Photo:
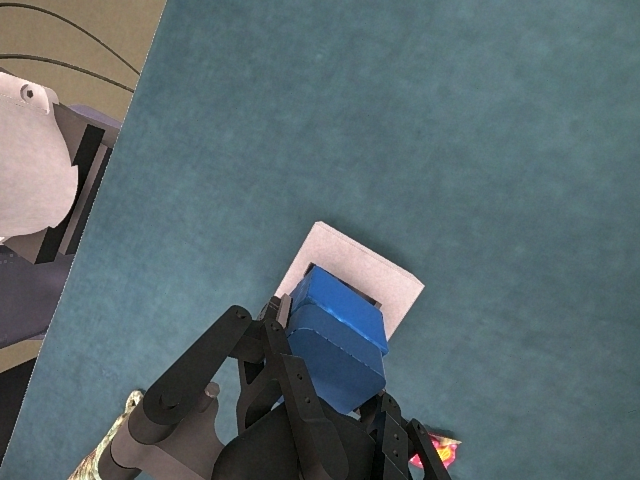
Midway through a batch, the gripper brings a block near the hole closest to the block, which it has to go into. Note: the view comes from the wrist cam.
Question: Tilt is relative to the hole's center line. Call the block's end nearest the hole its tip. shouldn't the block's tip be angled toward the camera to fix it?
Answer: no
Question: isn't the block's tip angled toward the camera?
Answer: yes
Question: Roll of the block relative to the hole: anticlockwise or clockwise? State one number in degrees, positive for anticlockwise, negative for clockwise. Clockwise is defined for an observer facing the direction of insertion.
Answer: -9
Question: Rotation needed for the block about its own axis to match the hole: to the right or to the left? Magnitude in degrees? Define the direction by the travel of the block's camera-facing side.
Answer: left, 9 degrees
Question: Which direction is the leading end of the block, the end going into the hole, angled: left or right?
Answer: left
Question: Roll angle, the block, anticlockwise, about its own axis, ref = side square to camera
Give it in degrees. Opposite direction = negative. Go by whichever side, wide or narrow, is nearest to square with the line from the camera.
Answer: -31
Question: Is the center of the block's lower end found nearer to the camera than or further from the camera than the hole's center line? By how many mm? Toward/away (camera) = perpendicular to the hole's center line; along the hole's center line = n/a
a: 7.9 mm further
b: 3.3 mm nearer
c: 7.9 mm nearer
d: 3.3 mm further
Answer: c
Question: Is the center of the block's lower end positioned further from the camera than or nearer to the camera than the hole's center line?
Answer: nearer
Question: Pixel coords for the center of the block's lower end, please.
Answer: [323, 314]
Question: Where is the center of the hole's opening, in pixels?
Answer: [325, 316]
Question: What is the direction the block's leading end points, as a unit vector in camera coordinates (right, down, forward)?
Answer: [0.10, -0.38, 0.92]
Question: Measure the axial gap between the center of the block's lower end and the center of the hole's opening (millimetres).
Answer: 15.7 mm
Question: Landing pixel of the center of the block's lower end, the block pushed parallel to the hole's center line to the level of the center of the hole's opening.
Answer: [325, 306]
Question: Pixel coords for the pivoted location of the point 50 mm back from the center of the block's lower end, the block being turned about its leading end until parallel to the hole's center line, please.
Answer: [313, 349]
